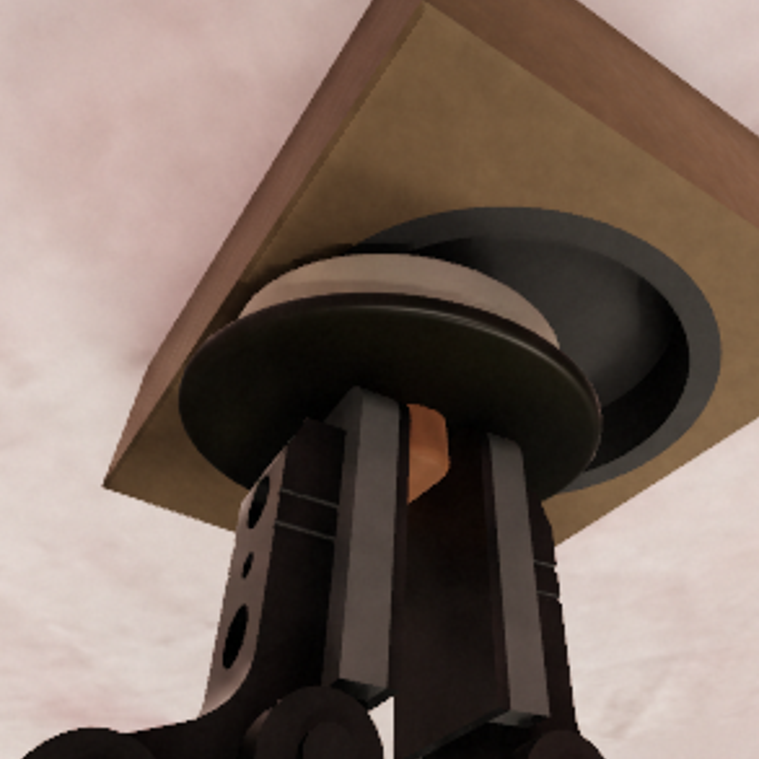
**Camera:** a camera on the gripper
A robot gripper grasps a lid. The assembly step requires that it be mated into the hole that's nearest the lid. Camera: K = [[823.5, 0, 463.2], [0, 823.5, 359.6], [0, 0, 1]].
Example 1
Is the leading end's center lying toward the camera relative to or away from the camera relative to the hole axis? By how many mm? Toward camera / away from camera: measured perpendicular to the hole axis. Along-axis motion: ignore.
7.4 mm toward
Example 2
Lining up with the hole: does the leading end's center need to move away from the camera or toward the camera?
away
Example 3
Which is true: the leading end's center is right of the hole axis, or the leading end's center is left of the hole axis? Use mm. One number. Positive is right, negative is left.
-16.0
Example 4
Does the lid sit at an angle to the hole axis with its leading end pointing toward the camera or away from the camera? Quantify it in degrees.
6° toward
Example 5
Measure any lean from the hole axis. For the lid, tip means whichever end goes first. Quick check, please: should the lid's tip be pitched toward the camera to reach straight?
No
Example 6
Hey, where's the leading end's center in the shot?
(398, 363)
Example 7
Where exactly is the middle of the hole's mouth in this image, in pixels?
(500, 380)
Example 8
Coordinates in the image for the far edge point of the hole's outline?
(488, 484)
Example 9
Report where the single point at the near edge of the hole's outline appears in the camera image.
(517, 235)
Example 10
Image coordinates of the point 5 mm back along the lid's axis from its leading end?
(396, 390)
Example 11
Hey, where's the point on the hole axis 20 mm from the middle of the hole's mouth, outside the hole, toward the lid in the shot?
(500, 484)
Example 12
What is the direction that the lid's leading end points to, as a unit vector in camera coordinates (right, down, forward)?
[0.03, -0.80, 0.59]
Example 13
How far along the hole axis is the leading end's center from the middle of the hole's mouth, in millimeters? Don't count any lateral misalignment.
4.0 mm
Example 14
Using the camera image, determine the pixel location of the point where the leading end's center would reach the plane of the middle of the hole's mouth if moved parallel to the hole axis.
(400, 344)
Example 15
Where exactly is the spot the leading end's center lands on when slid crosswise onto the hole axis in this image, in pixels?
(500, 399)
